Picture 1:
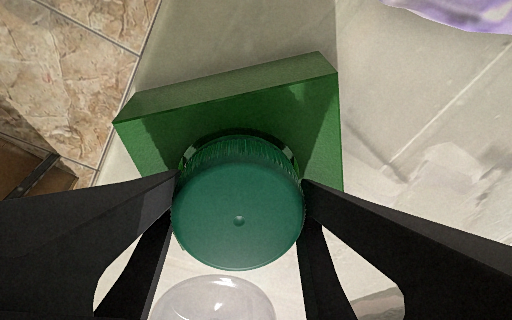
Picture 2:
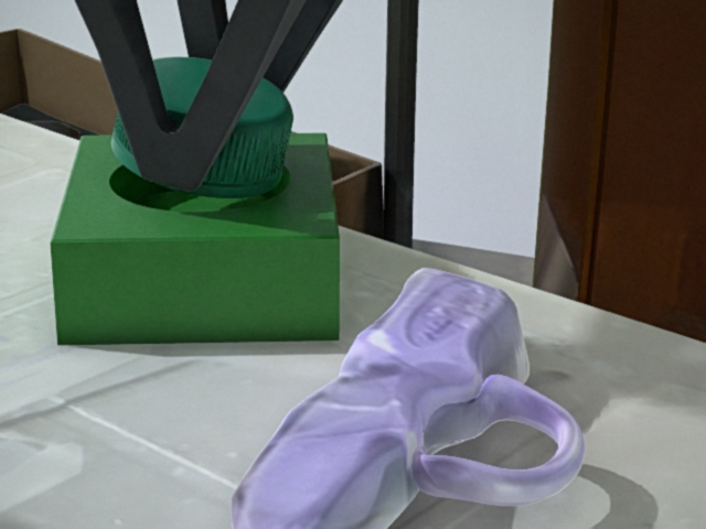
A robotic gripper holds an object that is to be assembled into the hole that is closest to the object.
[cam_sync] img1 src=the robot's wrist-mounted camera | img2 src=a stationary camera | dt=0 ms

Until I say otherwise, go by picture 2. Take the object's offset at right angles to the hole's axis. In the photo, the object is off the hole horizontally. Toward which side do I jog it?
The right side
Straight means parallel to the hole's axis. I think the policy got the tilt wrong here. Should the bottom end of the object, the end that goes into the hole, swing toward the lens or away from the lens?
toward
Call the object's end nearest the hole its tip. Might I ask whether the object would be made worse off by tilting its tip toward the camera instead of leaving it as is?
No
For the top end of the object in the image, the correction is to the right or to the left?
left
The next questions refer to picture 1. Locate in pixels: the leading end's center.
(239,191)
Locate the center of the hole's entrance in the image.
(239,181)
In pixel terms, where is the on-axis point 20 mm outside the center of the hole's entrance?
(239,220)
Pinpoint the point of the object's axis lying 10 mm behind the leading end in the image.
(239,205)
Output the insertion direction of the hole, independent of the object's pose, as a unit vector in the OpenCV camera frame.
[-0.05, -0.56, 0.82]
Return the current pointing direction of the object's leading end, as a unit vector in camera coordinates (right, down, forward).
[-0.07, -0.36, 0.93]
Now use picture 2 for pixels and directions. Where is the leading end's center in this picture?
(197,157)
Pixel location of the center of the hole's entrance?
(200,178)
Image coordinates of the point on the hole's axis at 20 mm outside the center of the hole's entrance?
(198,102)
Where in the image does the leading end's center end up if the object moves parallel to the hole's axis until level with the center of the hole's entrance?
(197,177)
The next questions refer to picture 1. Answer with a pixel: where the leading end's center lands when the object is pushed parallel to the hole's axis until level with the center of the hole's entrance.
(239,182)
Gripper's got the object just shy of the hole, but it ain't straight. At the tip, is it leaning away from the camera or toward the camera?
Away
